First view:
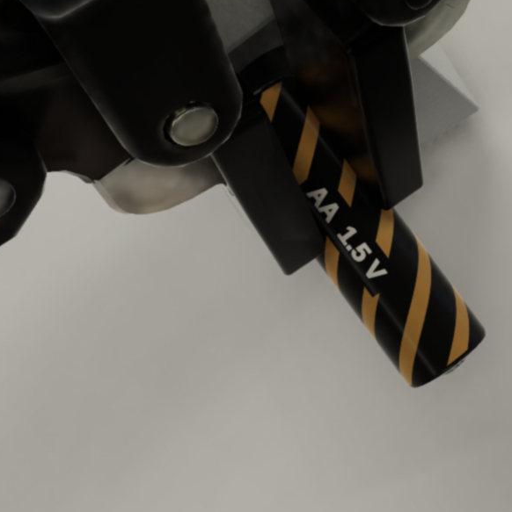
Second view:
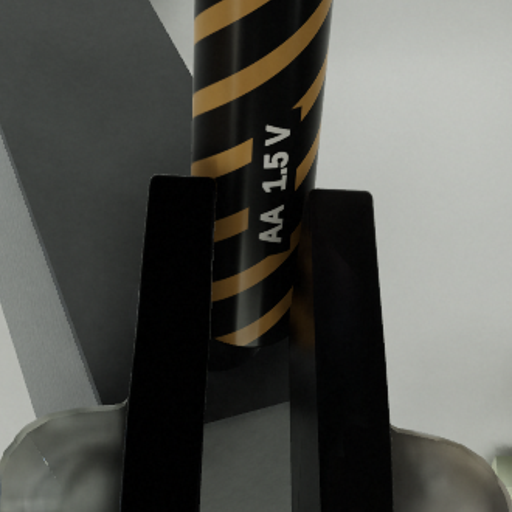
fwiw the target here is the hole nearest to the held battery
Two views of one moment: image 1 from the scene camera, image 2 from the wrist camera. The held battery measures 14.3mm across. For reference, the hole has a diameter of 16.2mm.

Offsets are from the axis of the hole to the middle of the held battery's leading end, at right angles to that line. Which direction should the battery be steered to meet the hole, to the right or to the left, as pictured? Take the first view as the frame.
It should be steered to the right.

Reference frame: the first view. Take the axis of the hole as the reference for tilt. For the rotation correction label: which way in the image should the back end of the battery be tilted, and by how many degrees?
Left, 7°

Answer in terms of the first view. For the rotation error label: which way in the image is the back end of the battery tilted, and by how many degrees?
Right, 7°

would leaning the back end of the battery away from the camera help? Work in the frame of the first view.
no

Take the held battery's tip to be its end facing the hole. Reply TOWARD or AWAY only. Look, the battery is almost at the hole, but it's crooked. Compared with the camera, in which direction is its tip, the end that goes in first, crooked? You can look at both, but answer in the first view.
TOWARD

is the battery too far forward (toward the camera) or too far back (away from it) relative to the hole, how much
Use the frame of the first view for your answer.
too far forward, 0.9 mm
